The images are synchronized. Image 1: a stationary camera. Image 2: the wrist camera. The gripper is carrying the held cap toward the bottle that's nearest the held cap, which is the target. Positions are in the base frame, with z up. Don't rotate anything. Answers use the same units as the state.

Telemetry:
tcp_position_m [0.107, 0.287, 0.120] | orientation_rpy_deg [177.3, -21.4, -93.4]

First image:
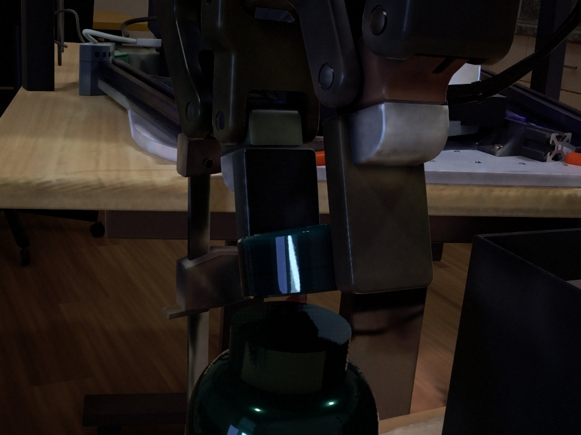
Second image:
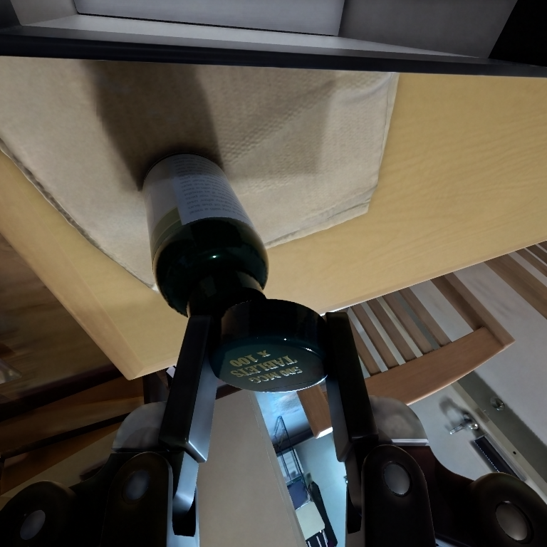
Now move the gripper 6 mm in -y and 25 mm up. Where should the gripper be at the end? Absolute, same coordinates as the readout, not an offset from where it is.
[0.107, 0.281, 0.145]
